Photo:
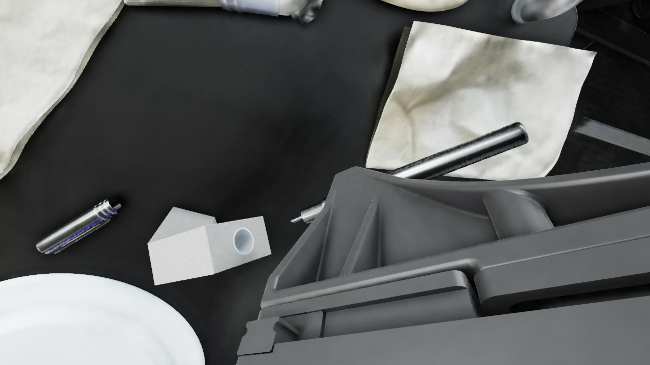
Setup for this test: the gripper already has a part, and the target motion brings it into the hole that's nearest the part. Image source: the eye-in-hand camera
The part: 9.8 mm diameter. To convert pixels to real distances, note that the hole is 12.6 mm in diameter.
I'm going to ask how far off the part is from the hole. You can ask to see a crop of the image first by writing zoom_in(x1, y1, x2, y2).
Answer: zoom_in(170, 140, 320, 290)
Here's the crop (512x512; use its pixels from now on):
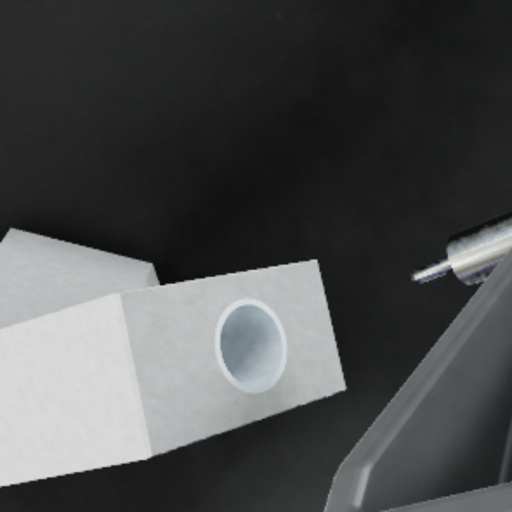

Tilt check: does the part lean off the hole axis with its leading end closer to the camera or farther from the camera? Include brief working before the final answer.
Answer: Leading end at [412, 278]
10 mm back along its center line: [467, 257]
If it were straight, that would be at [466, 263]
The difference has a component of 2.6 px farther from the camera
At about 3.88 px/mm, that's 2.6 / 3.88 = 0.7 mm
Its rear end leans asin(0.7 / 10) = 4° that way, so its leading end points closer to the camera
Answer: closer

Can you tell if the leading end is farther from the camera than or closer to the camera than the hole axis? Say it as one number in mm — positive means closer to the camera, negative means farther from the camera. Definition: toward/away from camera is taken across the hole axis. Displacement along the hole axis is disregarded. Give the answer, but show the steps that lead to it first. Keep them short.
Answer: Leading end at [412, 278], hole at [252, 345]
Gap along the axis ≈ 26.5 mm
Pushed straight in, it lands at [283, 312]
Its miss has a component of 37.9 px farther from the camera
Scale that way ≈ 4.7 px/mm
Offset = 37.9 / 4.7 = 8.1 mm
Answer: -8.1

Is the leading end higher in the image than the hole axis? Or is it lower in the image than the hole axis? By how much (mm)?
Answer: higher, 3.7 mm

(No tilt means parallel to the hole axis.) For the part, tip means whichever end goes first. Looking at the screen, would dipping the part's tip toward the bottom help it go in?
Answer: No

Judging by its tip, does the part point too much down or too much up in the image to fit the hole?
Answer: down

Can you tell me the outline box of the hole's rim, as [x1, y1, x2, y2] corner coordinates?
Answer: [220, 305, 282, 386]

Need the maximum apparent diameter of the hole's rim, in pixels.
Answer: 83 px

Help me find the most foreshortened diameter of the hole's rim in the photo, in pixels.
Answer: 61 px

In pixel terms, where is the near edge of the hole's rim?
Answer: [221, 353]

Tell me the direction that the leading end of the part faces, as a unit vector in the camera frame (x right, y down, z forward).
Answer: [-0.84, 0.36, 0.41]

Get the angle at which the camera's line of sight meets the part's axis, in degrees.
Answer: 57 deg

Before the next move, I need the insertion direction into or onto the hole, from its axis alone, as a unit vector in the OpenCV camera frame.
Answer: [-0.83, 0.27, 0.48]

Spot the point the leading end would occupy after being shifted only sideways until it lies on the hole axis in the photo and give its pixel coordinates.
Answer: [384, 311]
